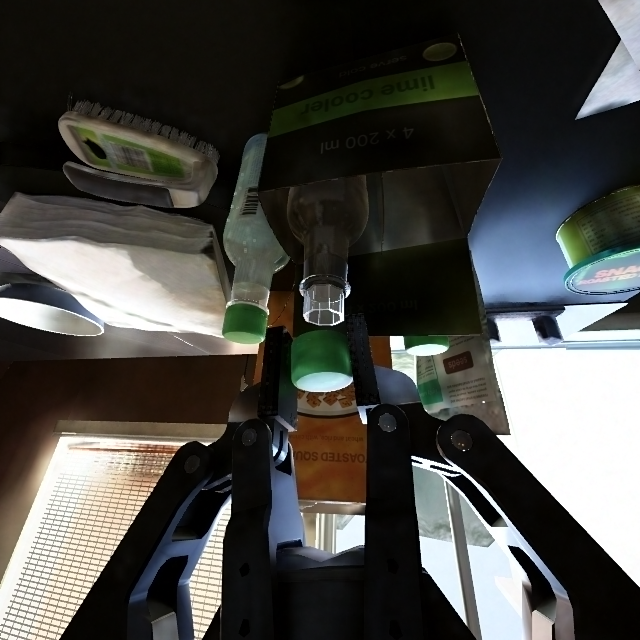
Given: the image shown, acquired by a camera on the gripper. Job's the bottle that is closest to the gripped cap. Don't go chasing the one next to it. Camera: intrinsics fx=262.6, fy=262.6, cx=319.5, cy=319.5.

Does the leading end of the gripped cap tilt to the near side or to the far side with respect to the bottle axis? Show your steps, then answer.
If it were straight, the gripped cap would be seen about 71° from end-on
It's seen about 61° from end-on
Its rear end leans 71 - 61 = 10° to the near side, so its leading end points to the far side
=> Far side
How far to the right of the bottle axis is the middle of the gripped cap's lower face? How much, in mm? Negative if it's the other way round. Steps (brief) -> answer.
Leading end at (320, 345), bottle at (323, 317)
Gap along the axis ≈ 17.4 mm
Pushed straight on, it lands at (322, 309)
Its miss has a component of 1.6 px left
Scale that way ≈ 2.09 px/mm
Offset = 1.6 / 2.09 = 0.8 mm
=> -0.8
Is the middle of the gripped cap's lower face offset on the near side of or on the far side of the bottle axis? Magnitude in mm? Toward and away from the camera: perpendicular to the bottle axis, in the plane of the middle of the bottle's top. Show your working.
Leading end at (320, 345), bottle at (323, 317)
Gap along the axis ≈ 17.4 mm
Pushed straight on, it lands at (322, 309)
Its miss has a component of 7.8 px to the near side
Scale that way ≈ 0.91 px/mm
Offset = 7.8 / 0.91 = 8.6 mm
=> 8.6 mm to the near side
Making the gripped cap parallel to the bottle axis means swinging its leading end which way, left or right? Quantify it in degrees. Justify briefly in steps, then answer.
Leading end at (320, 345)
10 mm back along its center line: (322, 366)
If it were straight, that would be at (320, 367)
The difference has a component of 2.1 px right
At about 2.39 px/mm, that's 2.1 / 2.39 = 0.9 mm
Its rear end leans asin(0.9 / 10) = 5° that way, so its leading end points left
=> 5 deg right
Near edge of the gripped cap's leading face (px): (320, 329)
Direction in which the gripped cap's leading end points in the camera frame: [-0.05, -0.83, 0.56]
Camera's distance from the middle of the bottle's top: 13.0 cm
